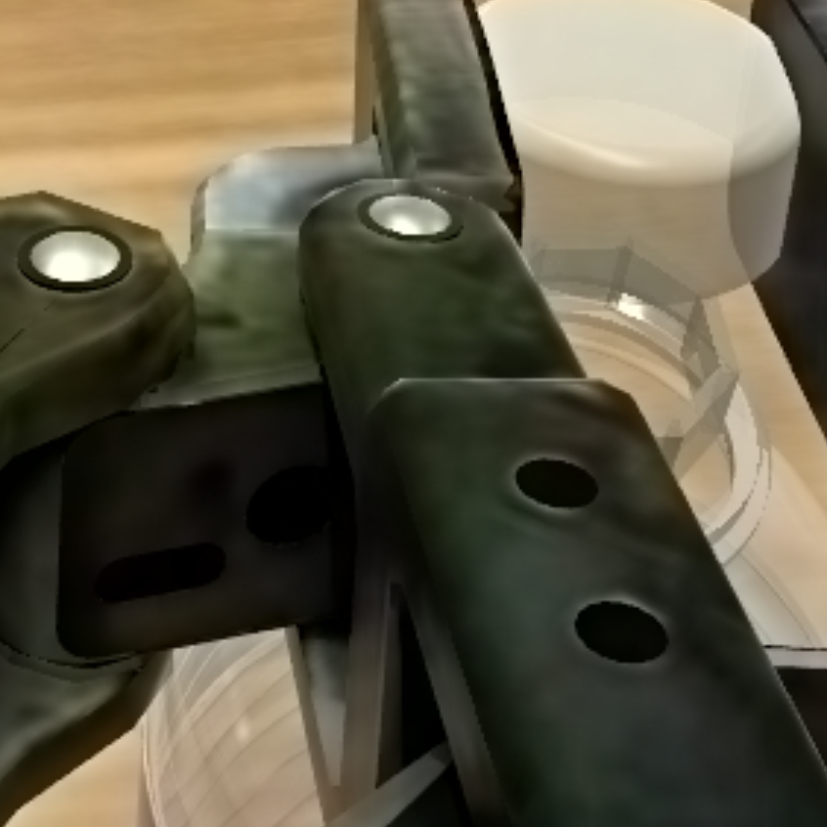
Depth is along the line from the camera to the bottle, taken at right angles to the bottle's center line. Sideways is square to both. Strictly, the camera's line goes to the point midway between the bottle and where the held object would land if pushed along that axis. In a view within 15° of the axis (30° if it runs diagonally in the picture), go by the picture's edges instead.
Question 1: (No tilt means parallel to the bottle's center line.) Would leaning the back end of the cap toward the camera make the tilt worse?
No
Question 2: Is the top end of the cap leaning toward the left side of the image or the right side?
Left side
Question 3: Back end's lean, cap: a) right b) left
b
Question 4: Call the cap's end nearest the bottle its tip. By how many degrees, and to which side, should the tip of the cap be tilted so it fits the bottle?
5° to the left
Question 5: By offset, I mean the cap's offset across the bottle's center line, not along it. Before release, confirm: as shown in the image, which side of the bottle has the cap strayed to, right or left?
Left
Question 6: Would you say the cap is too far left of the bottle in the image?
Yes
